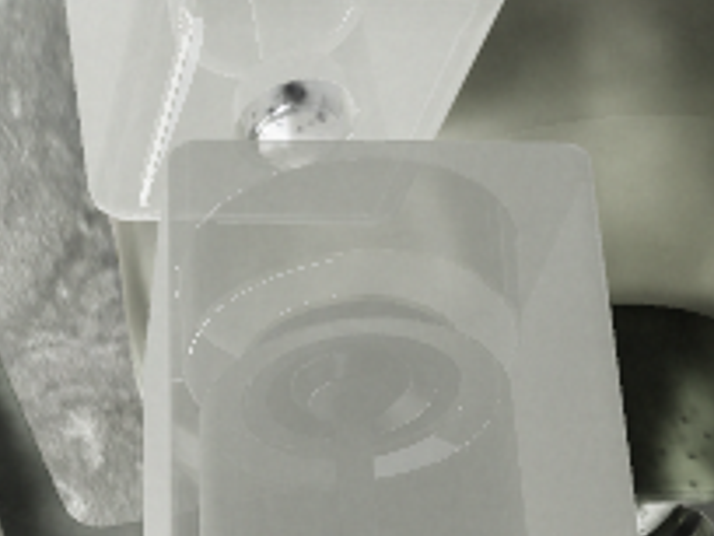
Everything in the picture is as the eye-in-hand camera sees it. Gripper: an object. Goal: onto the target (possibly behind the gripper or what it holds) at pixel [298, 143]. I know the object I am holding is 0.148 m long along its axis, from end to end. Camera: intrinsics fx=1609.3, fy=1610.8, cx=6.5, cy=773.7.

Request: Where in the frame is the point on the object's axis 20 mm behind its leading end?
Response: (352, 413)

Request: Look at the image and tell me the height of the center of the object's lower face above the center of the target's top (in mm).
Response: 25

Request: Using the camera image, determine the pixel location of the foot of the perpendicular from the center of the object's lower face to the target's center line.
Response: (327, 299)

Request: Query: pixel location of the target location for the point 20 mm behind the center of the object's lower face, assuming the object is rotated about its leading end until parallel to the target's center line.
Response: (370, 411)

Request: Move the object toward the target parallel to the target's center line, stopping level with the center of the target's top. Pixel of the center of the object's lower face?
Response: (313, 116)

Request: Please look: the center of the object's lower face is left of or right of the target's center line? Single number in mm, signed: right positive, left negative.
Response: 3

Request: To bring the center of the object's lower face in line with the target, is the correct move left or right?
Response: left

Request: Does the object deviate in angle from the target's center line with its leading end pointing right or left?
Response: right

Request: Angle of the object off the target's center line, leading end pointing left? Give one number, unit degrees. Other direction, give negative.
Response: -6

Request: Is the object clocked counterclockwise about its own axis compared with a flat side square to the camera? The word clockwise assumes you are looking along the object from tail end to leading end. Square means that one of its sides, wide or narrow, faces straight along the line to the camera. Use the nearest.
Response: no

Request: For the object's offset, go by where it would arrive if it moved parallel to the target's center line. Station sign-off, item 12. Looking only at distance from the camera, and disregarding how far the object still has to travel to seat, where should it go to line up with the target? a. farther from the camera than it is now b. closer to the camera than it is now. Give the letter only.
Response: a

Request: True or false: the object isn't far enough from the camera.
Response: True
